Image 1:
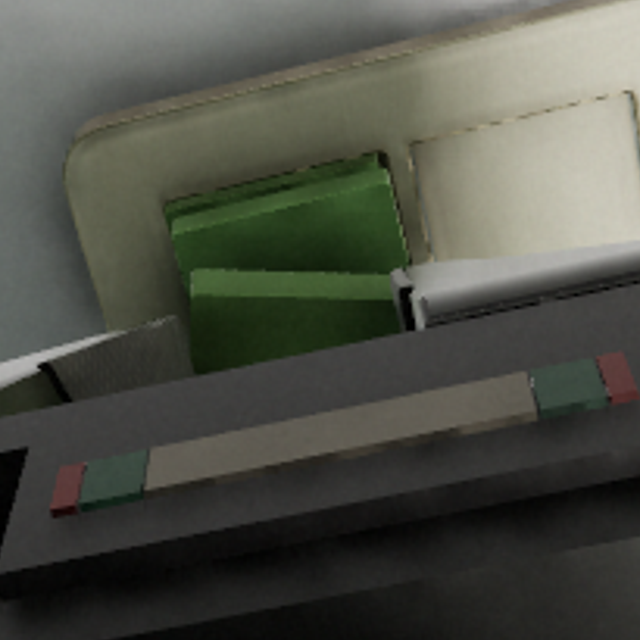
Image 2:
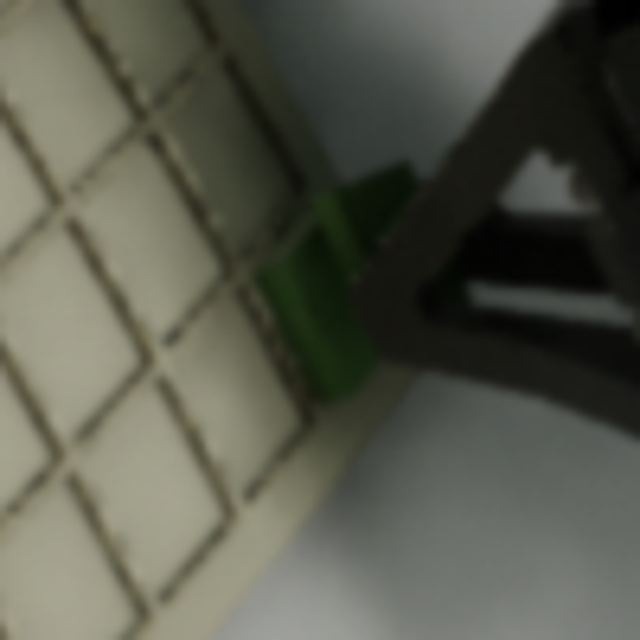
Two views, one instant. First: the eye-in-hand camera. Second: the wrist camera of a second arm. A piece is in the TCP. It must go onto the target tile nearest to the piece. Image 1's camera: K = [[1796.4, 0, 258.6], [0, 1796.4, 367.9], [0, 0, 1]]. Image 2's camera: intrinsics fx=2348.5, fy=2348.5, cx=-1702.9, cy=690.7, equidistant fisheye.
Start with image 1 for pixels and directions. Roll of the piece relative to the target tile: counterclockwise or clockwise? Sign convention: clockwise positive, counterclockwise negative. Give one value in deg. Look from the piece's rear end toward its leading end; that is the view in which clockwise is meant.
17
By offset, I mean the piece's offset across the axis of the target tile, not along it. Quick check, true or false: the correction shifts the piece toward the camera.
True
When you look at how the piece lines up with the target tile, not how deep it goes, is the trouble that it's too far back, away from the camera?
Yes
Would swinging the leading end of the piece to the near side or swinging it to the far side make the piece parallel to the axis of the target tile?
far side
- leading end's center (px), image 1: (304, 370)
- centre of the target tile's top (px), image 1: (306, 308)
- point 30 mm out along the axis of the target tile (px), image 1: (312, 428)
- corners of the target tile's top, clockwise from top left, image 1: (168, 233), (390, 179), (438, 381), (227, 429)
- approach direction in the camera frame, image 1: [0.00, -0.42, 0.91]
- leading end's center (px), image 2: (384, 258)
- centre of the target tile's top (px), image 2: (349, 292)
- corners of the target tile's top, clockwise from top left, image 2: (342, 189), (413, 320), (354, 398), (282, 263)
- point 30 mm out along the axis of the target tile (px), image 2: (476, 246)
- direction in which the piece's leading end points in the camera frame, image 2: [0.06, 0.23, 0.97]
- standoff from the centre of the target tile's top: 10 mm
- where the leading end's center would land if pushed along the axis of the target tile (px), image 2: (344, 273)
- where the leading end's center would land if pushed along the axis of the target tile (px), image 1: (302, 334)
